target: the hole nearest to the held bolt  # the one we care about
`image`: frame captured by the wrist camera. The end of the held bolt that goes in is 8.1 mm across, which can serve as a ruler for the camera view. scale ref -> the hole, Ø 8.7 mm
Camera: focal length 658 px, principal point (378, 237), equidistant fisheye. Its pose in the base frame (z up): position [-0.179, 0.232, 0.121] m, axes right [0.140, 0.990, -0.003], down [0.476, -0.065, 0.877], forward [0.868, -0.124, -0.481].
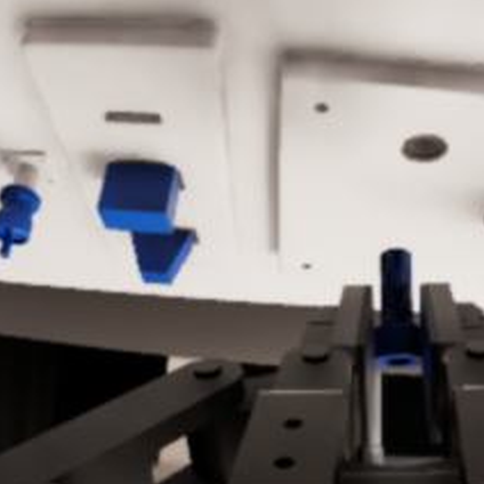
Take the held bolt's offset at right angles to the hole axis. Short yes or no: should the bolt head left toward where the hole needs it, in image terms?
No
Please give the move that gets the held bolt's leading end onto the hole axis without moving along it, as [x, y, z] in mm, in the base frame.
[-3.9, 8.8, 0.0]
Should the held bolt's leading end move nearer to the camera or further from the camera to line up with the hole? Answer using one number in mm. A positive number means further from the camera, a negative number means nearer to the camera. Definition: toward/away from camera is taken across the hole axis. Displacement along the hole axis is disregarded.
-5
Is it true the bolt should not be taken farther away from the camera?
Yes
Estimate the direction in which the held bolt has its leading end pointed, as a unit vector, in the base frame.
[-0.05, -0.01, -1.00]
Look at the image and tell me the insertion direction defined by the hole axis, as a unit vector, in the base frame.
[0.00, 0.00, -1.00]
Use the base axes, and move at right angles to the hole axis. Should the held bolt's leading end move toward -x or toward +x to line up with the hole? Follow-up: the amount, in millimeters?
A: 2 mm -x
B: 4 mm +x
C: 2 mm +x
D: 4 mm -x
D
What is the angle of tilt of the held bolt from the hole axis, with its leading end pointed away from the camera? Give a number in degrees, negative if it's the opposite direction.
-3
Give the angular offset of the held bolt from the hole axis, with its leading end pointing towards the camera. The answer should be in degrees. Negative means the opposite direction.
3
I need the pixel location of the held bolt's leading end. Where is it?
(395, 254)
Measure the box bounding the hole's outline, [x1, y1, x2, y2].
[408, 139, 440, 158]
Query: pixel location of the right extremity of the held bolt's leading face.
(411, 253)
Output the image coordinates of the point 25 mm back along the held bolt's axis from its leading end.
(398, 348)
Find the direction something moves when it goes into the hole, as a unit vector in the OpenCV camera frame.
[0.00, -0.88, 0.48]
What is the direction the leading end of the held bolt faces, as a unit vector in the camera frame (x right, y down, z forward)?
[-0.01, -0.90, 0.44]
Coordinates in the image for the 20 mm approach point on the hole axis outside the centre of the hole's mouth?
(427, 212)
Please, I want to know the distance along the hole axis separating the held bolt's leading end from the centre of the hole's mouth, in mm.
29 mm
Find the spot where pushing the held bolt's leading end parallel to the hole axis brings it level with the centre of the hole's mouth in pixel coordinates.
(394, 159)
